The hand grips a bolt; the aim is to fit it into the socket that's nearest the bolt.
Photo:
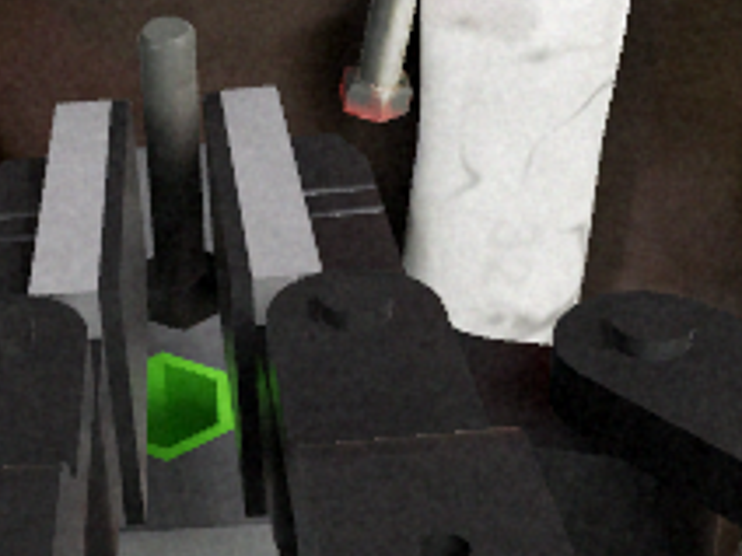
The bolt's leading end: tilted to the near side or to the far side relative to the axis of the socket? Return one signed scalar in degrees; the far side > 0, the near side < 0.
-6
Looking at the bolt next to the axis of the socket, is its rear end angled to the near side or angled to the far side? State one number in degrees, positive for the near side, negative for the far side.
-6
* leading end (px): (182, 305)
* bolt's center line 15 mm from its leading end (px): (172, 175)
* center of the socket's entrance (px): (165, 404)
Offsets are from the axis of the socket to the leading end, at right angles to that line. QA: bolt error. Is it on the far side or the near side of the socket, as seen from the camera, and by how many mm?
Near side, 3.9 mm
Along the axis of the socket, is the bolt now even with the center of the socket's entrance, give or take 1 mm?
no
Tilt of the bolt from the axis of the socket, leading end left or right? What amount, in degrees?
1° right
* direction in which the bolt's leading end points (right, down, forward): [0.07, 0.79, 0.61]
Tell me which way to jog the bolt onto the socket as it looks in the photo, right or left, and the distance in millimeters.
Left, 2.4 millimeters
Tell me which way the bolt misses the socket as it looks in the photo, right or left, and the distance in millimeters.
Right, 2.4 millimeters
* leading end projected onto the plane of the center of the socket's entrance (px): (189, 429)
